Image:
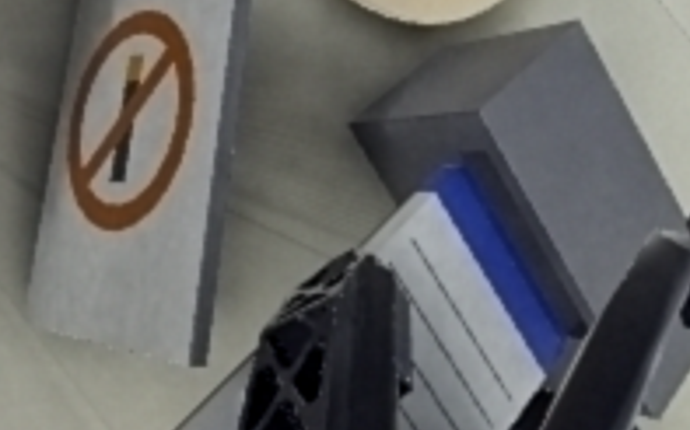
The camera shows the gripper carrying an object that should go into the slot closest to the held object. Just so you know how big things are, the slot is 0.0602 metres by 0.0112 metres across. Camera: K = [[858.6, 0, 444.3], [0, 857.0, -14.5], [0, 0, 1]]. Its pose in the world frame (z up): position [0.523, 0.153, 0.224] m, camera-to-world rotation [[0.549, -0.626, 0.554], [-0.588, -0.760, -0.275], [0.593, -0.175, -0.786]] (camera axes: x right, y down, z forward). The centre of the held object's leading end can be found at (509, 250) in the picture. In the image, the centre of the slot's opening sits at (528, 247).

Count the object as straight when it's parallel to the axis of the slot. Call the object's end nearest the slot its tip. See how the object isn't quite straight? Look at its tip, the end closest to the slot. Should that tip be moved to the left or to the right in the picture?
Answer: Right
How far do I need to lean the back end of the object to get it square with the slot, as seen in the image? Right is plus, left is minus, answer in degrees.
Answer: -2°
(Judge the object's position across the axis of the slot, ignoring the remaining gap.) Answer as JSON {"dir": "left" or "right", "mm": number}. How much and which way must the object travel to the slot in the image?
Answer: {"dir": "right", "mm": 3.0}
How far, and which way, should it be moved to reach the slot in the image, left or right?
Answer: 3.0 mm right
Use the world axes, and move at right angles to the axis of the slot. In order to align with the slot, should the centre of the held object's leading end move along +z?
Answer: yes
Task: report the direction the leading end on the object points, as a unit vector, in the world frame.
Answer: [0.99, -0.16, -0.02]
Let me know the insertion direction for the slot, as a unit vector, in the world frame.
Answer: [0.98, -0.18, 0.00]
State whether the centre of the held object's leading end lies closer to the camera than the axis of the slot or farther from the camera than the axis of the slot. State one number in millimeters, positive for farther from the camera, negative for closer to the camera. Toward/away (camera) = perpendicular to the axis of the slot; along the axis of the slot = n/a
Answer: 2.5
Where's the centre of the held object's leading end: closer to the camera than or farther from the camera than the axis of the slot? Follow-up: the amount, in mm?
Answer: farther, 2.5 mm
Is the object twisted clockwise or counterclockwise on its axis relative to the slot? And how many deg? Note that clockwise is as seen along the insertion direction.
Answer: clockwise, 1°
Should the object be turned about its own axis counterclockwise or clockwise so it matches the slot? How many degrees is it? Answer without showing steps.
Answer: counterclockwise, 1°
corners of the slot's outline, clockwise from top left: (458, 152), (486, 150), (596, 342), (566, 336)
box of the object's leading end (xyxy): [448, 161, 569, 336]
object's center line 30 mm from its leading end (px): (437, 336)
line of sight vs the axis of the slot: 61°
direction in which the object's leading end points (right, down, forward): [0.62, -0.49, 0.61]
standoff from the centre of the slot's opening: 2.9 mm
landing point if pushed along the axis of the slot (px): (516, 242)
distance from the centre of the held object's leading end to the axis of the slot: 3.9 mm
